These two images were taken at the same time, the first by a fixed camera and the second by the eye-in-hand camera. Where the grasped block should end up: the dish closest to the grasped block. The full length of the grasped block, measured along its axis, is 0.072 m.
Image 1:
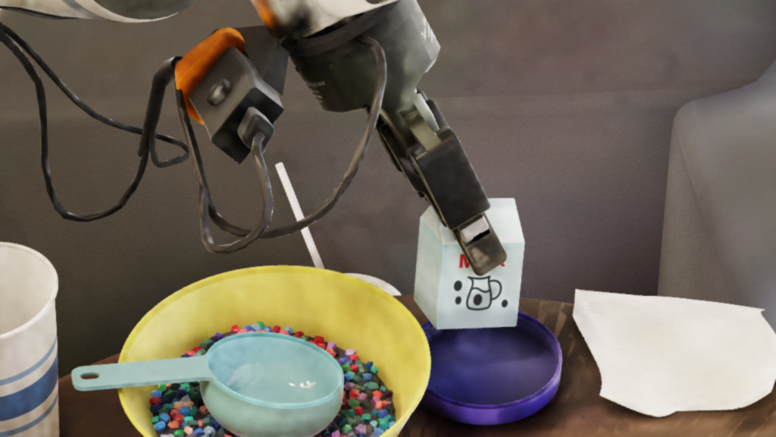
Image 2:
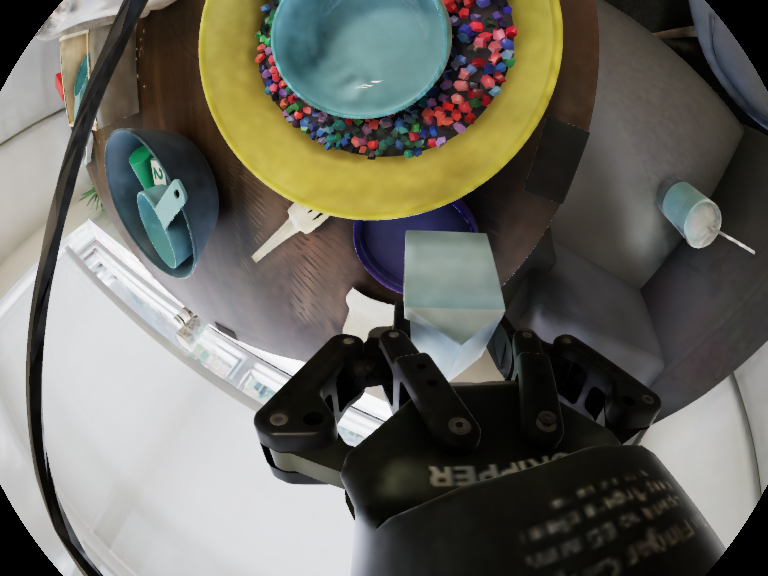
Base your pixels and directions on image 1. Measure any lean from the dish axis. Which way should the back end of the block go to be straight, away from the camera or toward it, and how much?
Toward the camera, 18 degrees.

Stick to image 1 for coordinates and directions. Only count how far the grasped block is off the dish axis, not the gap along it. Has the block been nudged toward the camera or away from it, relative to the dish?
Away from it

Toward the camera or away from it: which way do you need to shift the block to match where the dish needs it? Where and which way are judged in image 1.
Toward

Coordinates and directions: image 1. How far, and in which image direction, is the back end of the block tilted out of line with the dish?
5° to the right

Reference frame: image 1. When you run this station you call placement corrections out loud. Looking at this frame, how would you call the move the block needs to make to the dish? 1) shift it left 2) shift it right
2

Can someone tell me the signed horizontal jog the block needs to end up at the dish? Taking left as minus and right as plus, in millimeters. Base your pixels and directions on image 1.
+12.2 mm

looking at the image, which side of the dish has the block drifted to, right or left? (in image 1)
left
